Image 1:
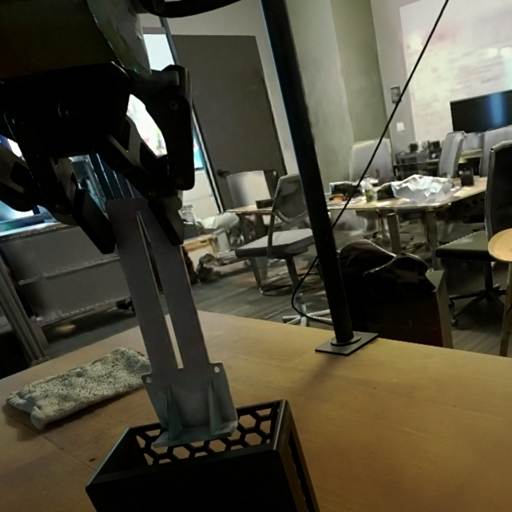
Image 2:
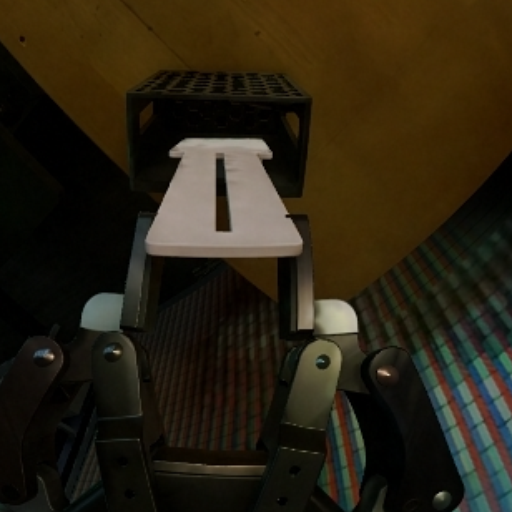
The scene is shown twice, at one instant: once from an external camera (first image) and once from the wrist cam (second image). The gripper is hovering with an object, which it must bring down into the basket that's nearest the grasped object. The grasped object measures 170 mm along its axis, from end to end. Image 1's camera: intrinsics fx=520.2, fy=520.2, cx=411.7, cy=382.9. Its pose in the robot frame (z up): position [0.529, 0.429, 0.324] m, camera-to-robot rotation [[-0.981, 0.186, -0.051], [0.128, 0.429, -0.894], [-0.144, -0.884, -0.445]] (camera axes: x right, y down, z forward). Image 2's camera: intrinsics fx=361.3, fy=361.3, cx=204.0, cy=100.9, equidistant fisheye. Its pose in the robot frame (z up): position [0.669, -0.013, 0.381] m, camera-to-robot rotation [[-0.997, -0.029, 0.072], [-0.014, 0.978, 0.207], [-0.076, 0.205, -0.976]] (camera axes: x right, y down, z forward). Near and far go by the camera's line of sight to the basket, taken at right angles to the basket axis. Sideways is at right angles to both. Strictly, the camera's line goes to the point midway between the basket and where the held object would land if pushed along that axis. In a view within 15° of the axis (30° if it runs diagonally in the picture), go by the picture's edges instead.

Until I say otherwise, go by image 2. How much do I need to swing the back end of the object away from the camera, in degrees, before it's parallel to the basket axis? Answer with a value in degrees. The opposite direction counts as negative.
+10
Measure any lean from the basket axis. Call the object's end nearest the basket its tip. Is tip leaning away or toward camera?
away
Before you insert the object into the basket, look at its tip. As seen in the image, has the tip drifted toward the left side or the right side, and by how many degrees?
The left side, 2 degrees
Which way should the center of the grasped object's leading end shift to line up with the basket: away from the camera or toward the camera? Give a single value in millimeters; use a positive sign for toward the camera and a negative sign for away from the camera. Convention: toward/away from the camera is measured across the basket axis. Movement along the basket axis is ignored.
+9
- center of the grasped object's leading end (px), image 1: (198, 435)
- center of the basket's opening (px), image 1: (196, 435)
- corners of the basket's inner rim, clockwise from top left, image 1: (129, 429), (280, 401), (272, 442), (97, 475)
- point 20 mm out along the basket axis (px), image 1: (187, 413)
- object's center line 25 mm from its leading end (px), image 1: (190, 404)
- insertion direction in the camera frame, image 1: [0.14, 0.88, 0.44]
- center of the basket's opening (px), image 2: (216, 143)
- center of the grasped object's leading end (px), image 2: (223, 158)
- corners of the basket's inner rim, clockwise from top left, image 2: (131, 97), (305, 102), (298, 185), (134, 179)
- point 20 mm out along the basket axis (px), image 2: (215, 152)
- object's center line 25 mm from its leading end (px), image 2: (224, 165)
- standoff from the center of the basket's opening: 4 mm
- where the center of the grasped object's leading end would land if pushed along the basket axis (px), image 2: (223, 155)
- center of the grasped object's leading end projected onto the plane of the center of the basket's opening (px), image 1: (200, 440)
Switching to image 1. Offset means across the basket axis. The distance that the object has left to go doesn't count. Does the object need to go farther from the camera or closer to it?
Farther from the camera, by 11 mm.
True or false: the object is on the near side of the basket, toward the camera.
True
